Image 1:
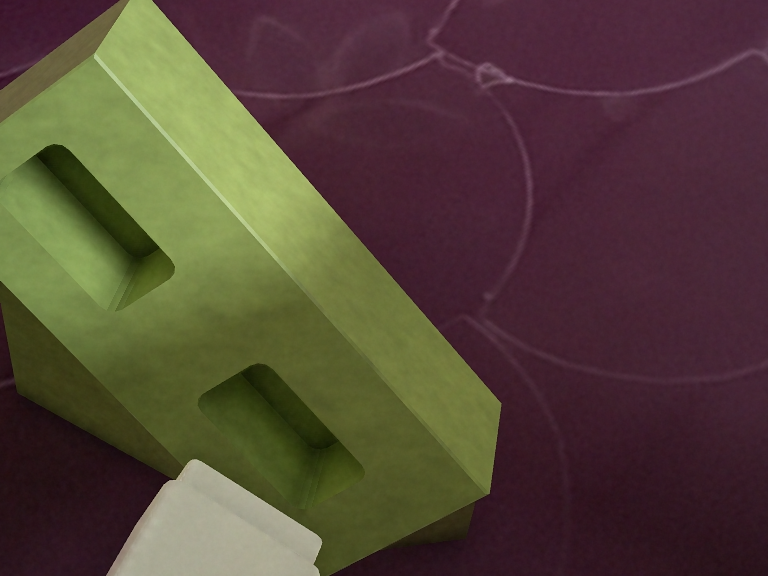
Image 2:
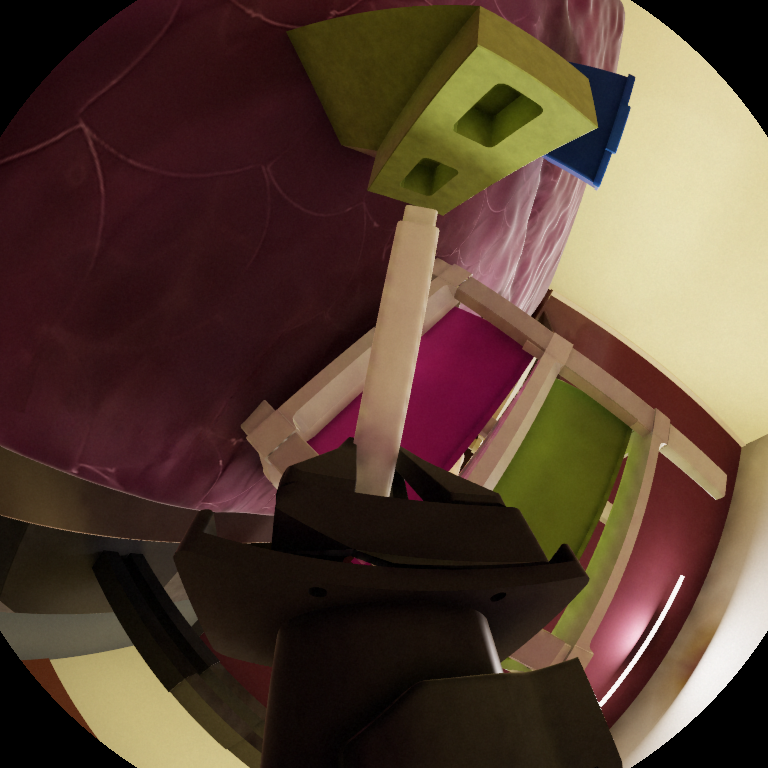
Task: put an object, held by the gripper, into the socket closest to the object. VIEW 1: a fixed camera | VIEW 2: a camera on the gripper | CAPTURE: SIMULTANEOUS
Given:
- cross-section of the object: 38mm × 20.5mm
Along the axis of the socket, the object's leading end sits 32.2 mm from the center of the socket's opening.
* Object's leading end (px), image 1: (242, 521)
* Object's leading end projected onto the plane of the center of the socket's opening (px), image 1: (270, 430)
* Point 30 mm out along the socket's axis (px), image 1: (255, 523)
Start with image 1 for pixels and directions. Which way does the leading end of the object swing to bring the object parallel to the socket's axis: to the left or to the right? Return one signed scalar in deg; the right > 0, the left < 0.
-6
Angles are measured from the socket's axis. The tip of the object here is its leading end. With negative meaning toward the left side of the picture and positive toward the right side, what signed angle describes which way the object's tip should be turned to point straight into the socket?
-6°
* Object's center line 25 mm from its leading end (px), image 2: (412, 263)
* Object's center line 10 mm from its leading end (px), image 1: (227, 550)
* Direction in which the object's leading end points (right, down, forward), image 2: [0.19, -0.98, 0.00]
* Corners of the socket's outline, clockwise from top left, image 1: (191, 400), (262, 358), (371, 475), (299, 513)
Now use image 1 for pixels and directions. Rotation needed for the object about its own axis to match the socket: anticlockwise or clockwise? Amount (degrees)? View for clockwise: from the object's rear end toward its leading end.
21 deg clockwise
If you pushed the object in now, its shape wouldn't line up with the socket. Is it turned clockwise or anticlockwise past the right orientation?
It's turned anticlockwise past it.
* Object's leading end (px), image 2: (419, 223)
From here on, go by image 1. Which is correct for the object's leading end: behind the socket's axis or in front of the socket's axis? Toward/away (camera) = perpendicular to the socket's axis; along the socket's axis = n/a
In front
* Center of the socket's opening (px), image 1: (281, 438)
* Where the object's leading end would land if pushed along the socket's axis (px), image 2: (428, 176)
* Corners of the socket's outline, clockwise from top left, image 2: (423, 156), (461, 171), (429, 197), (397, 185)
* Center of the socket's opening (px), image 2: (427, 178)
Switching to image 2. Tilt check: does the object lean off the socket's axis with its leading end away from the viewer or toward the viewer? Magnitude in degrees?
6 deg away
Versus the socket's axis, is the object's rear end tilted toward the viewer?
Yes
